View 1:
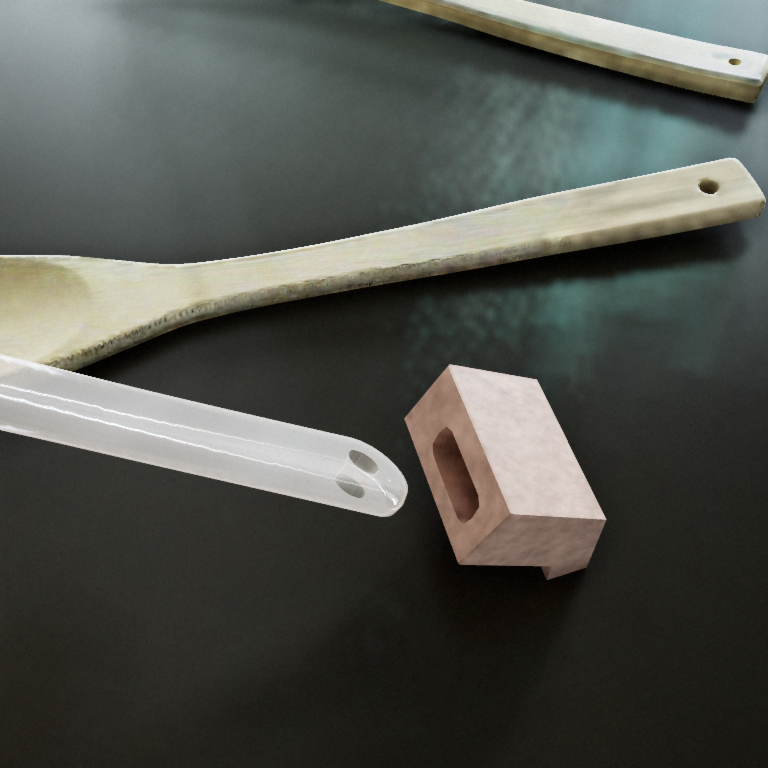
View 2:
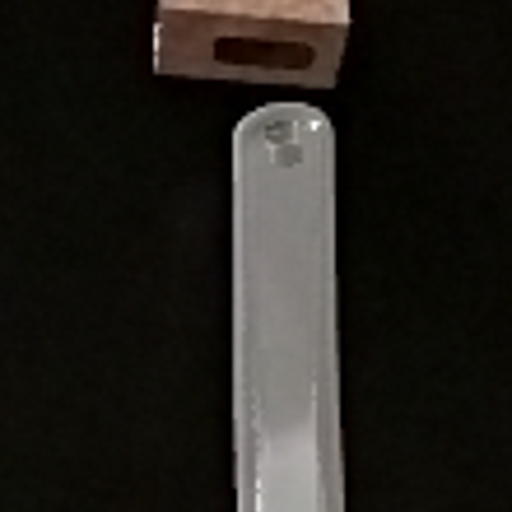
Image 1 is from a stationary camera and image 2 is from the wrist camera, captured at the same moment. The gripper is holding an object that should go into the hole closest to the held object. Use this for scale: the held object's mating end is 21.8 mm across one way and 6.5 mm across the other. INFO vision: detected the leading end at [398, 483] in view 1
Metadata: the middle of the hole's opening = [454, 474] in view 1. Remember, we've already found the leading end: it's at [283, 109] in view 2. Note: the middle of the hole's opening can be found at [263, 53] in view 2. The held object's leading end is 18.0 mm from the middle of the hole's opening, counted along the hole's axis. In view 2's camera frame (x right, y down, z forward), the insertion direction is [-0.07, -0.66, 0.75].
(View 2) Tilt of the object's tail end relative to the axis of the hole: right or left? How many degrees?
0°

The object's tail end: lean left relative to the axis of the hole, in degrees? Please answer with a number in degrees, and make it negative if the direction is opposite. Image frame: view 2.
0

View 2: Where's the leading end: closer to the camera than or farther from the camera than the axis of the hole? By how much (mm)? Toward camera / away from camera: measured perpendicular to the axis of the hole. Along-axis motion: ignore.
Farther, 0.2 mm

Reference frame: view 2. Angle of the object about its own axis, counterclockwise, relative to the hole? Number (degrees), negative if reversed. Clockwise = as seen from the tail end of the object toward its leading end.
16

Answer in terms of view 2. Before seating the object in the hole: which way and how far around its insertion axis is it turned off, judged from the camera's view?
counterclockwise 16°

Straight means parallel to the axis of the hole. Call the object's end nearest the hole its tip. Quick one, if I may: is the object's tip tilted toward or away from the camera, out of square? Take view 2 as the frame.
Away

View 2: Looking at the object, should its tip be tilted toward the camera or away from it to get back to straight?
toward

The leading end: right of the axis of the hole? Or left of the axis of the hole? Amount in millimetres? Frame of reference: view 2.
Right, 4.2 mm

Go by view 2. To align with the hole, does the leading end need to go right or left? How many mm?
Left, 4.2 mm

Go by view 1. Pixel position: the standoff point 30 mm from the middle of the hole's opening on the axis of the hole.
[347, 464]

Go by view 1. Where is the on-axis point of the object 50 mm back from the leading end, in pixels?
[199, 441]

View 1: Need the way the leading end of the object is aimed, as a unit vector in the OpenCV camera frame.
[0.76, 0.22, 0.61]

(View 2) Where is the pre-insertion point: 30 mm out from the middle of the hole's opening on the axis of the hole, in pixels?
[265, 149]

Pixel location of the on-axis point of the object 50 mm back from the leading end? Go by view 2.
[287, 270]

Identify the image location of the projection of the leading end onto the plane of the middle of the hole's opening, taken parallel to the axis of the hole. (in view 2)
[281, 53]

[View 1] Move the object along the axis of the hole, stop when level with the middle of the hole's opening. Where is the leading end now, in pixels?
[461, 487]

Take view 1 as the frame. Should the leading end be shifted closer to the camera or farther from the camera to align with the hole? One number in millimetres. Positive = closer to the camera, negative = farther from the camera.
-2.9

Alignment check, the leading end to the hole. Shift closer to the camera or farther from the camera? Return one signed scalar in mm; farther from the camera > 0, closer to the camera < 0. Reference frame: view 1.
2.9
